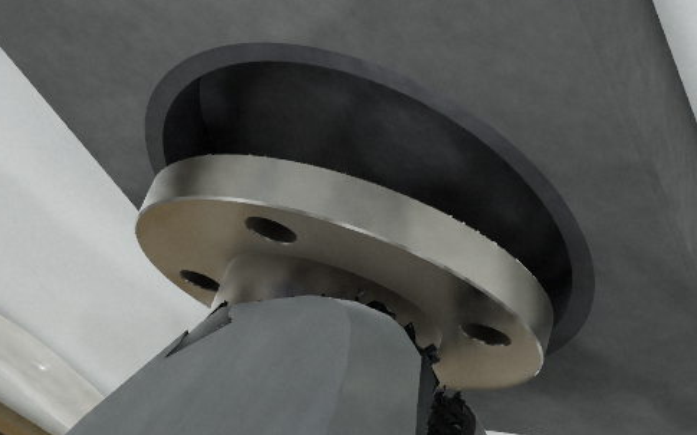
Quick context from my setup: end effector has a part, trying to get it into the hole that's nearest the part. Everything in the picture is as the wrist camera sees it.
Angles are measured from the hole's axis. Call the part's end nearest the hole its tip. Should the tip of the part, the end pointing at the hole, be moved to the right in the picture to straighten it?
Yes

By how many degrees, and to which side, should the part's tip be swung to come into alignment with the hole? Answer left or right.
7 degrees, right

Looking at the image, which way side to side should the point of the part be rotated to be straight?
Right

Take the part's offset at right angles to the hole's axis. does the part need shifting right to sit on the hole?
no

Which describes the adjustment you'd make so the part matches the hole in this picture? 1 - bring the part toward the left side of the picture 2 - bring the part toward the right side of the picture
1

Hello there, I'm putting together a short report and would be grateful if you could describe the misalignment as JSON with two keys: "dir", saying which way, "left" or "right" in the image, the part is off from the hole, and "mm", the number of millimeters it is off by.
{"dir": "right", "mm": 1.3}

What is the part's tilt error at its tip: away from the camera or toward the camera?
The tip is off by 10° toward the camera.

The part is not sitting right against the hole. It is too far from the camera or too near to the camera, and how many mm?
Too near to the camera, by 1.3 mm.
